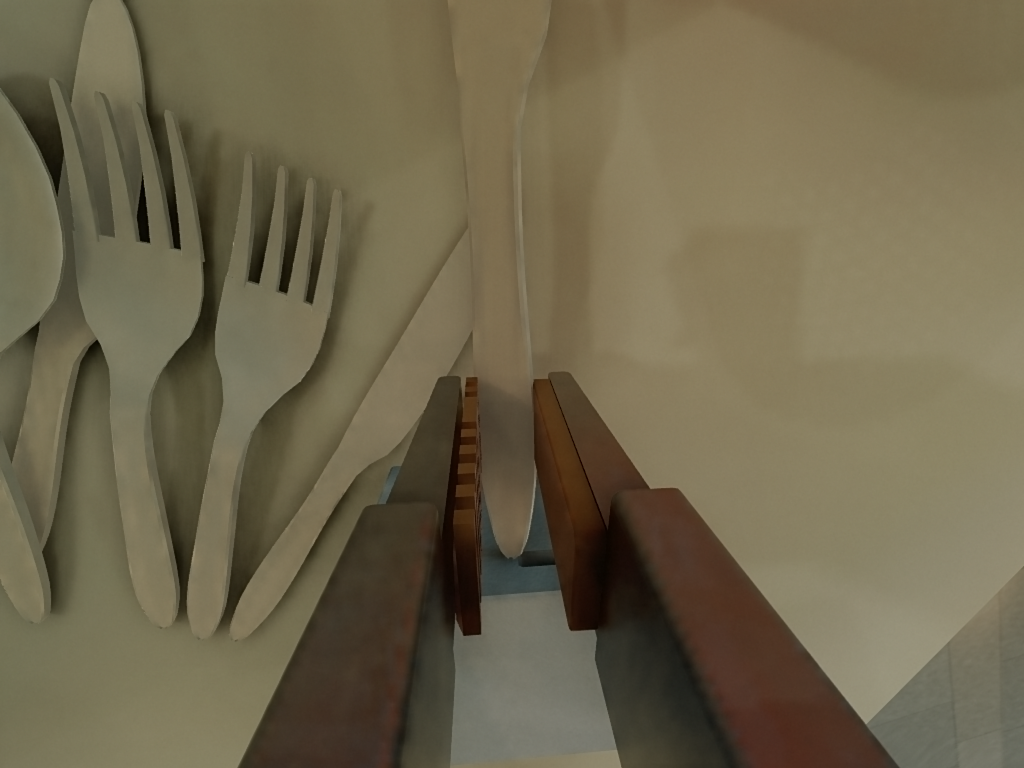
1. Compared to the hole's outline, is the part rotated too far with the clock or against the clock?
with

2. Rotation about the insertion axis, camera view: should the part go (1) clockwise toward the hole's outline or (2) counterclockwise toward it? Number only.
2

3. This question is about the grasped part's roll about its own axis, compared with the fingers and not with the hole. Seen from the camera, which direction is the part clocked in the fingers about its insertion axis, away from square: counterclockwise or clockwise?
clockwise

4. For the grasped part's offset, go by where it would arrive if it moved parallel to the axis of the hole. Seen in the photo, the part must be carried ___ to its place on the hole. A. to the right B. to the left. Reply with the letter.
A

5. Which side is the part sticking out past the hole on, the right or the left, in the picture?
left
